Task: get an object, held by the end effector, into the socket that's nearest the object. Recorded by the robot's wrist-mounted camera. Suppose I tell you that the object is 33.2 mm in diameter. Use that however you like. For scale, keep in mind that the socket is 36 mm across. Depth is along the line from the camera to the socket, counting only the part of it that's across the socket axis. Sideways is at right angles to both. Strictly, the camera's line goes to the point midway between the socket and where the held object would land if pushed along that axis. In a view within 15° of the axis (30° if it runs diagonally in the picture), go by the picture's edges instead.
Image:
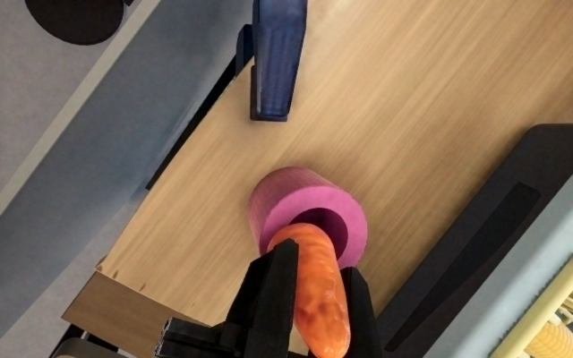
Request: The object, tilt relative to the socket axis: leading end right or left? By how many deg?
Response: Right, 8°
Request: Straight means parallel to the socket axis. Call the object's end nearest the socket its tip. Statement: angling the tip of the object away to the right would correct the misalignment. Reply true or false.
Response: false
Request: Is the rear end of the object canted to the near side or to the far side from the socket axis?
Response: Far side
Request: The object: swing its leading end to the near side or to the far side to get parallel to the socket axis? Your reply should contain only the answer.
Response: Far side
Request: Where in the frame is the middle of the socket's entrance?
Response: (316, 240)
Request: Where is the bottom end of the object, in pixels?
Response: (297, 248)
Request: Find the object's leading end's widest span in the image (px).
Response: 63 px
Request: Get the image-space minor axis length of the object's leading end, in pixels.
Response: 50 px
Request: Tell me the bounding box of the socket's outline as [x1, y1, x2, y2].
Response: [282, 207, 347, 272]
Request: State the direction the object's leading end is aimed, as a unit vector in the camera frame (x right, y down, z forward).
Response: [-0.17, -0.38, 0.91]
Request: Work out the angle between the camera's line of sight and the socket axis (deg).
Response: 32°
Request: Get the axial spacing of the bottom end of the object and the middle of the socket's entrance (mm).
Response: 2.6 mm
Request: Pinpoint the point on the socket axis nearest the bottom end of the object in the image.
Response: (317, 242)
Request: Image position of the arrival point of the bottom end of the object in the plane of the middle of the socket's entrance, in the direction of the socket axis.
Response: (296, 246)
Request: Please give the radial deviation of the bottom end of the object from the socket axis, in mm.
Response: 10.7 mm
